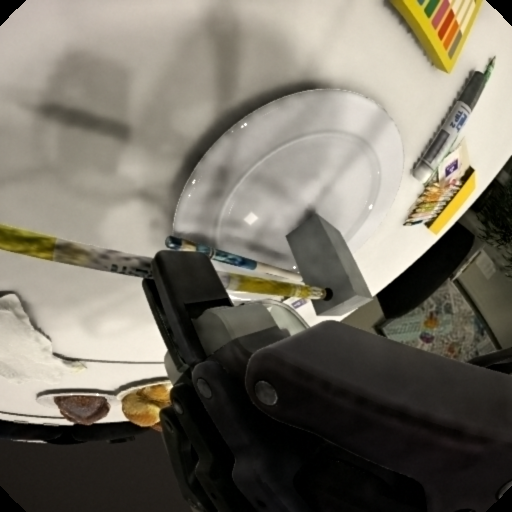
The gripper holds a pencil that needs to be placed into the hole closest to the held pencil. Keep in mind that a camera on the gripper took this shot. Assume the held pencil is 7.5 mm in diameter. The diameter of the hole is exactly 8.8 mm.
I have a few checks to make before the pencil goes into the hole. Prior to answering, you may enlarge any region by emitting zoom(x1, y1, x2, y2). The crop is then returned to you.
zoom(260, 240, 360, 340)
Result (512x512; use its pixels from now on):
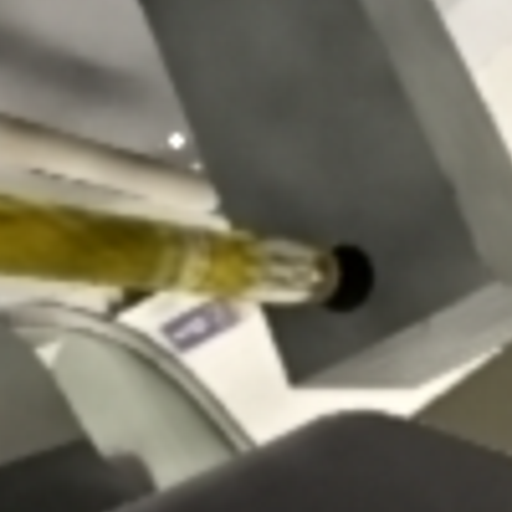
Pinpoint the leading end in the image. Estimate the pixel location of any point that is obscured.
(318, 275)
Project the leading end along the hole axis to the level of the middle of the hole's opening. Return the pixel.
(344, 280)
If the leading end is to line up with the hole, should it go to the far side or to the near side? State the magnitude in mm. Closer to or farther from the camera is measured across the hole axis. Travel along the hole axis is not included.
Far side, 0.3 mm
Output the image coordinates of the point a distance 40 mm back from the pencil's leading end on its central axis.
(96, 247)
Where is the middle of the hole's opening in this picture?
(342, 278)
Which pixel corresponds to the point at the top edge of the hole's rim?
(349, 243)
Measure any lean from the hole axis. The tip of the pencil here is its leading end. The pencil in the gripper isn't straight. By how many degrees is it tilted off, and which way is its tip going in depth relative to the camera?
6°, tip toward the camera
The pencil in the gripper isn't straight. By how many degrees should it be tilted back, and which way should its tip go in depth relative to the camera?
6°, tip away from the camera
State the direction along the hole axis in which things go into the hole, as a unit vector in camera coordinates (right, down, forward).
[0.66, 0.22, 0.72]
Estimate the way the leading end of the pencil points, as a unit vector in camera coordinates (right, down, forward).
[0.74, 0.19, 0.65]
